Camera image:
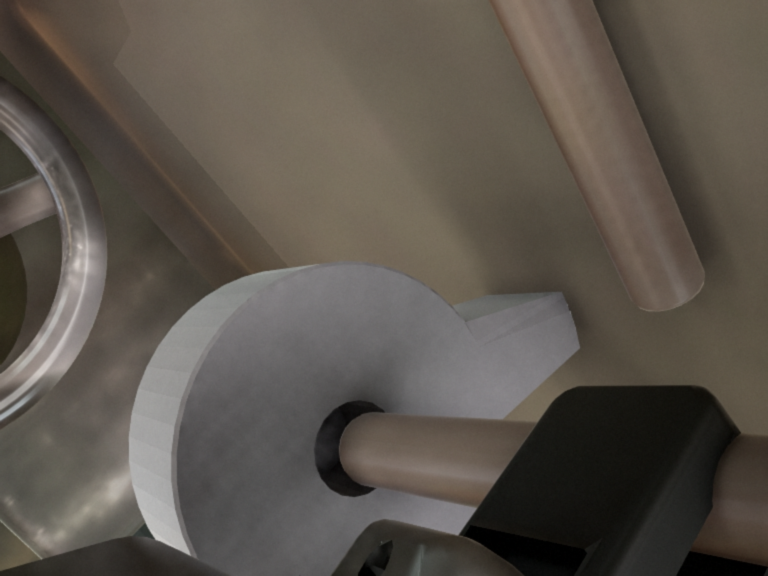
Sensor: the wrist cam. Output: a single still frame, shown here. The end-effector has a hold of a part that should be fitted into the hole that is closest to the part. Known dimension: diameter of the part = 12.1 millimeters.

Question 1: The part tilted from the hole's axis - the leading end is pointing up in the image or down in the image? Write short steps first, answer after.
Leading end at [368, 448]
50 mm back along its center line: [587, 476]
If it were straight, that would be at [584, 501]
The difference has a component of 25.2 px up in the image
At about 8.63 px/mm, that's 25.2 / 8.63 = 2.9 mm
Its back end leans asin(2.9 / 50) = 3° that way, so its leading end points down in the image
So: Down

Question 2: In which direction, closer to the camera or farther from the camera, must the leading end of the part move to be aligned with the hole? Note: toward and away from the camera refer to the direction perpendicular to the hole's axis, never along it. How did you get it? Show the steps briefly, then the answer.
Leading end at [368, 448], hole at [357, 448]
Gap along the axis ≈ 0.3 mm
Pushed straight in, it lands at [367, 448]
Its miss has a component of 9.8 px farther from the camera
Scale that way ≈ 5.09 px/mm
Offset = 9.8 / 5.09 = 1.9 mm
So: Closer
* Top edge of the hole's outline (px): [368, 401]
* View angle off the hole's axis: 31°
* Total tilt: 3°
